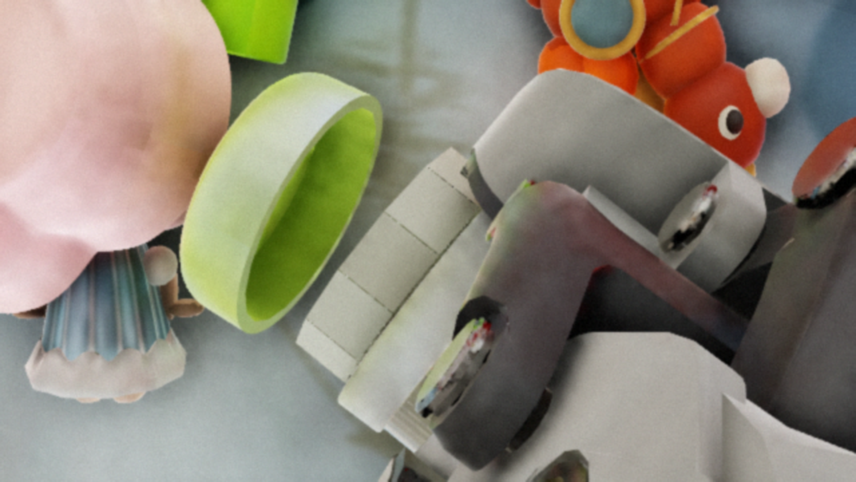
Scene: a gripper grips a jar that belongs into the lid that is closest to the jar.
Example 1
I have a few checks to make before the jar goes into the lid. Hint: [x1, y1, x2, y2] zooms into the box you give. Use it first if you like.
[100, 20, 540, 460]
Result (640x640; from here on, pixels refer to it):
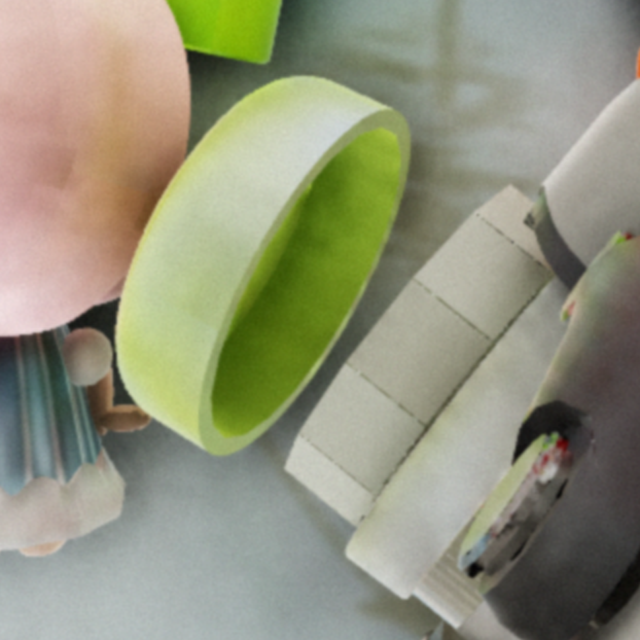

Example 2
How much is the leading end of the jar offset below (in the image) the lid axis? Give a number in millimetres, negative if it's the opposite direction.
-0.6

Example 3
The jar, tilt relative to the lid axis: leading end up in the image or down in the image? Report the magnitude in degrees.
10 degrees up

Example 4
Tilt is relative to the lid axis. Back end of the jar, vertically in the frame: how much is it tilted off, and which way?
10°, down

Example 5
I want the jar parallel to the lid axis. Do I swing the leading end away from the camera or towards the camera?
Away

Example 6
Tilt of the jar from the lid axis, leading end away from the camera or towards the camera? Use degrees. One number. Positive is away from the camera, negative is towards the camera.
-6

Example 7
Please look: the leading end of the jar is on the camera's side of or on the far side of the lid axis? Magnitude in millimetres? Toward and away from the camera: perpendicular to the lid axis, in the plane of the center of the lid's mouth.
10.7 mm to the camera's side

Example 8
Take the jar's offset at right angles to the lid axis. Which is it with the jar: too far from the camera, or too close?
Too close to the camera, 10.7 mm.

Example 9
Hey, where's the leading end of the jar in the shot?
[403, 328]

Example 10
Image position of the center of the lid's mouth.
[311, 285]

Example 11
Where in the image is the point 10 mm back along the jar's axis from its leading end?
[479, 389]

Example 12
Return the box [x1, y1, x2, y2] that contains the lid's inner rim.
[211, 131, 399, 437]

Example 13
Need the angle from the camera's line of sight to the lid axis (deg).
73

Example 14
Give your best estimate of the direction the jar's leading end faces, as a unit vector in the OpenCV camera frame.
[-0.78, -0.62, 0.08]

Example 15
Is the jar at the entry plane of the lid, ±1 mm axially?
No

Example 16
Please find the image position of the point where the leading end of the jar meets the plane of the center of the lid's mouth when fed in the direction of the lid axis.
[287, 266]
